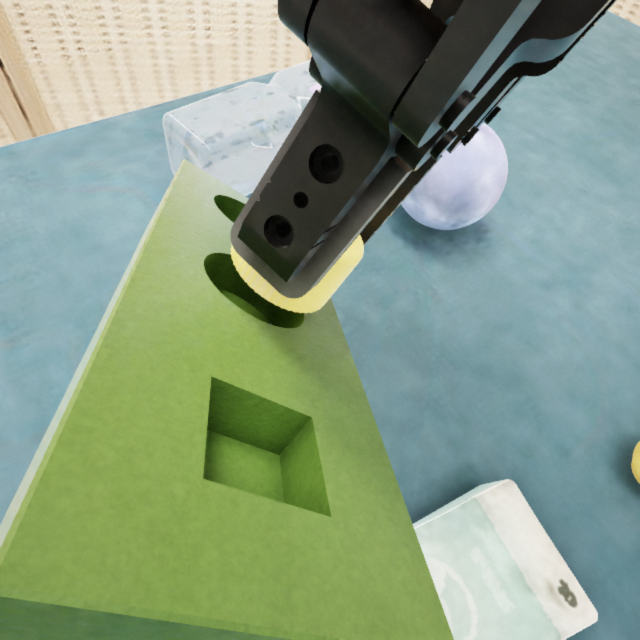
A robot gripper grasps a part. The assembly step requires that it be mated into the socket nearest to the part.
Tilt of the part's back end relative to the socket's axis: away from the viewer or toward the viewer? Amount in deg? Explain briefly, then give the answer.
If it were straight, the part would be seen about 71° from end-on
It's seen about 59° from end-on
Its back end leans 71 - 59 = 12° toward the viewer, so its leading end points away from the viewer
=> 12 degrees toward

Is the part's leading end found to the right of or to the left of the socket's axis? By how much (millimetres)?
2.7 mm right

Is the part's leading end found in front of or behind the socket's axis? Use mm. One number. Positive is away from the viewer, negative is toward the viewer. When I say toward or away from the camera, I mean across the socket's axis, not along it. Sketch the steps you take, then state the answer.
Leading end at [280, 272], socket at [256, 289]
Gap along the axis ≈ 6.2 mm
Pushed straight in, it lands at [268, 289]
Its miss has a component of 6.3 px away from the viewer
Scale that way ≈ 1.38 px/mm
Offset = 6.3 / 1.38 = 4.6 mm
=> 4.6

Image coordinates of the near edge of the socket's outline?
[241, 309]

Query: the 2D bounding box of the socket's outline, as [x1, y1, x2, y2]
[203, 252, 304, 328]
